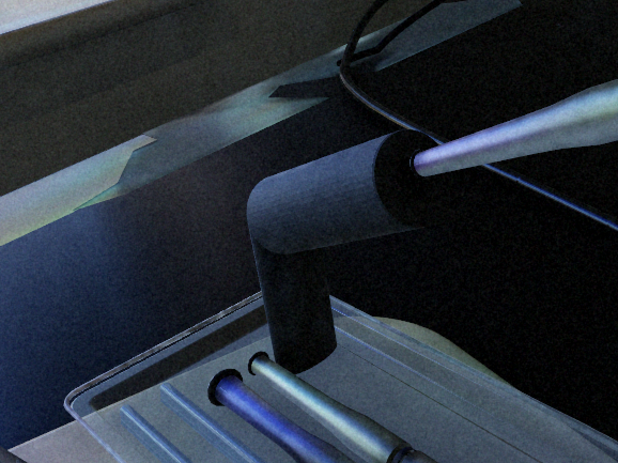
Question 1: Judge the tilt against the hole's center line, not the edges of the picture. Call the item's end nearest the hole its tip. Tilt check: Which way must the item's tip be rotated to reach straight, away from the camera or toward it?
The tip must be rotated 2° away from the camera.

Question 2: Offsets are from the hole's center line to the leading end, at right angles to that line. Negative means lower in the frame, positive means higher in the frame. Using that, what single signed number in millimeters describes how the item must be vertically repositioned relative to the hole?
-2.4 mm

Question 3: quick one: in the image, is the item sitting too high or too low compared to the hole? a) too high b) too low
a

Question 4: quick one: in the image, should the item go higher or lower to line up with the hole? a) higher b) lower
b

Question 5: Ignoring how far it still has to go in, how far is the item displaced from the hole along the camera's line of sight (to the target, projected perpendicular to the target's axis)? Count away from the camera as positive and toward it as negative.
-7.2 mm

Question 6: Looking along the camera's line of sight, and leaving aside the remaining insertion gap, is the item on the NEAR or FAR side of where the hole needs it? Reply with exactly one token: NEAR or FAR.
NEAR
